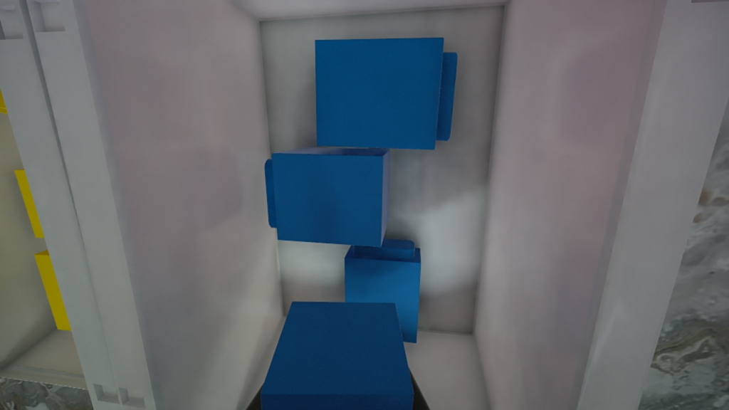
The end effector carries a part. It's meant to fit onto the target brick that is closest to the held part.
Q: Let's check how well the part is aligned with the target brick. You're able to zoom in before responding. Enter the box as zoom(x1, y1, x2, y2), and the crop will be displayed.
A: zoom(260, 190, 480, 410)
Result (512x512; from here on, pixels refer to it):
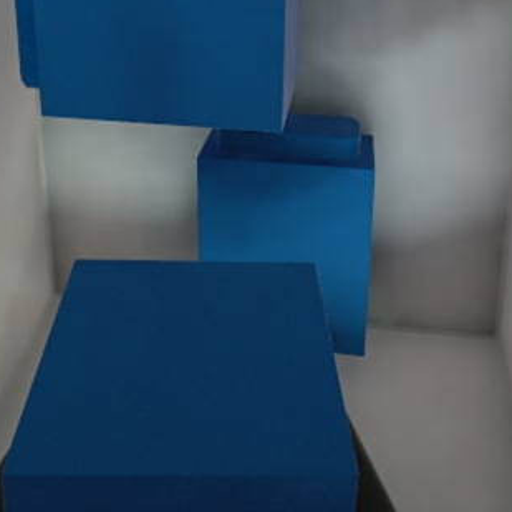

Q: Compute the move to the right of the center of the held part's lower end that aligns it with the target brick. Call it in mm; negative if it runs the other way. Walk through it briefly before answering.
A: Leading end at [193, 378], target brick at [282, 259]
Gap along the axis ≈ 32.8 mm
Pushed straight on, it lands at [234, 250]
Its miss has a component of 48.7 px to the left
Scale that way ≈ 5.41 px/mm
Offset = 48.7 / 5.41 = 9.0 mm
=> 9.0

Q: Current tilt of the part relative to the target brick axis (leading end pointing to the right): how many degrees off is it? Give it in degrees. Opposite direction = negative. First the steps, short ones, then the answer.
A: Leading end at [193, 378]
10 mm back along its center line: [190, 438]
If it were straight, that would be at [175, 435]
The difference has a component of 14.9 px to the right
At about 7.87 px/mm, that's 14.9 / 7.87 = 1.9 mm
Its back end leans asin(1.9 / 10) = 11° that way, so its leading end points to the left
=> -11

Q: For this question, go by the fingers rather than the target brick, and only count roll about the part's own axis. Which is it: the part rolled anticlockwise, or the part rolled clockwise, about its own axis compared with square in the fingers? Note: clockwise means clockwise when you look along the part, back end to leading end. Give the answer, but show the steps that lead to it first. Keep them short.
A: Across its leading end, its midline runs from [79, 377] to [306, 379]
Square in the fingers, that would run from [79, 379] to [306, 376]
So it's rolled about 2° clockwise
=> clockwise

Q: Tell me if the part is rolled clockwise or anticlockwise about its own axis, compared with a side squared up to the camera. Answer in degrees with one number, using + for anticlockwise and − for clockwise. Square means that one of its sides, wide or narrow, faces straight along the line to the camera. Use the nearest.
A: 2

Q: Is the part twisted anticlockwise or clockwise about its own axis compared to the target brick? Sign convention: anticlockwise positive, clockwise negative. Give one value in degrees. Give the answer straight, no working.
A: -2

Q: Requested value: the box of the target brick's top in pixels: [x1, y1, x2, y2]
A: [195, 155, 376, 359]

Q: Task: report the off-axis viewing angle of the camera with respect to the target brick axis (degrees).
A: 33°

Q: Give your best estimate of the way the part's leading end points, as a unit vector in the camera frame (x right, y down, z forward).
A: [-0.03, -0.29, 0.96]

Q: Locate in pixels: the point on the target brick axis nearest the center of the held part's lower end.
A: [257, 390]
